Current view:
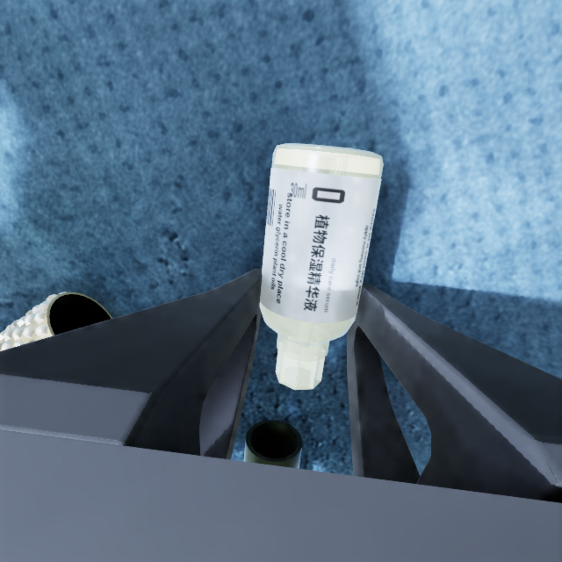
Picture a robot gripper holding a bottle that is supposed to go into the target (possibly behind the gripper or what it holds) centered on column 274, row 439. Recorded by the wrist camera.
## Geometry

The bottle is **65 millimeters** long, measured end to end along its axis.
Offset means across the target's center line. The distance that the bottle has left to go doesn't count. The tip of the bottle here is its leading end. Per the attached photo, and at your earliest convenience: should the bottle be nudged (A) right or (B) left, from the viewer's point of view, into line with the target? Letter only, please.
B
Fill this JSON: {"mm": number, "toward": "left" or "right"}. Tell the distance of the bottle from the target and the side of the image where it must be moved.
{"mm": 5.1, "toward": "left"}
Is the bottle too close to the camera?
No.
